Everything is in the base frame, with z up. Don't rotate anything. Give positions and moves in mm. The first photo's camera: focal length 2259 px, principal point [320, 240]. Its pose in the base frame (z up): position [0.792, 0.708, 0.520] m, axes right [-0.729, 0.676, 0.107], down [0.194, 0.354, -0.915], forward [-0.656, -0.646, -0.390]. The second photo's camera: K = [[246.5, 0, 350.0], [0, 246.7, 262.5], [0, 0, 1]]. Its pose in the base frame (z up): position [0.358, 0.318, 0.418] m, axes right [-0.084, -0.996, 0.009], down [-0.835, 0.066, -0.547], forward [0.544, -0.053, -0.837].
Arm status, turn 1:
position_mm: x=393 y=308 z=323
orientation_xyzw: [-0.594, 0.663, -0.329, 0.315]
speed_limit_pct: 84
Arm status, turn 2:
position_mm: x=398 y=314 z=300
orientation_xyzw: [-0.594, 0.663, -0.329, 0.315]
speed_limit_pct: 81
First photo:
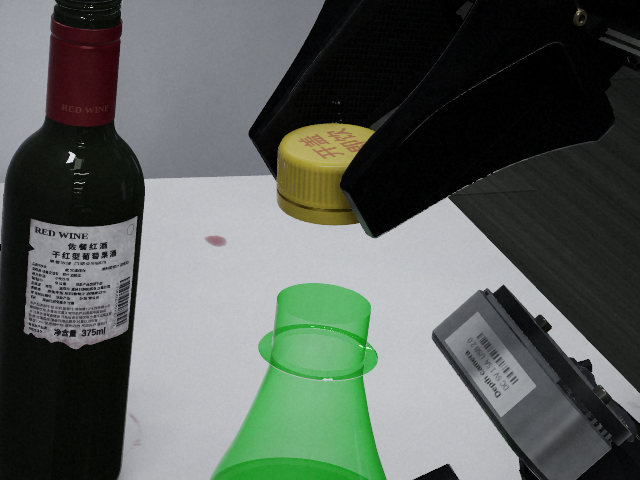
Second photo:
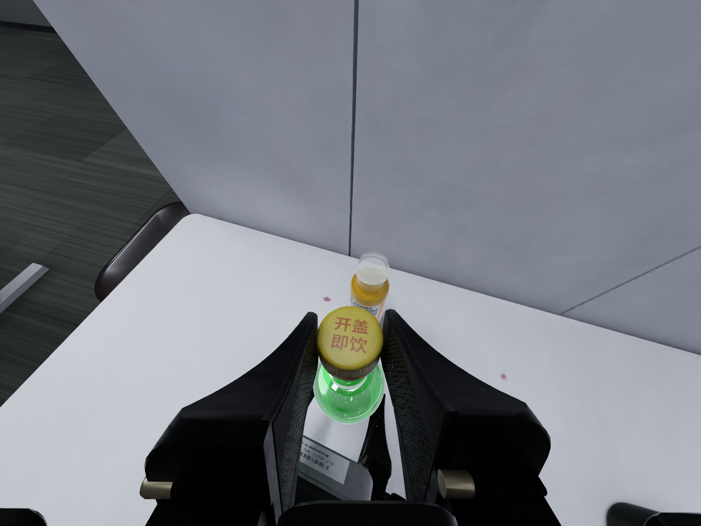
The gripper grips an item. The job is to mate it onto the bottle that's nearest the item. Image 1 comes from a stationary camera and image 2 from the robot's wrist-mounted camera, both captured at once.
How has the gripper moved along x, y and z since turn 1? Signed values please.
x=5 y=6 z=-23

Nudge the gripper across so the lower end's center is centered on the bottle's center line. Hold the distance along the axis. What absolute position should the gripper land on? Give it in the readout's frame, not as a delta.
x=398 y=315 z=300

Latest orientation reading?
[-0.594, 0.663, -0.329, 0.315]
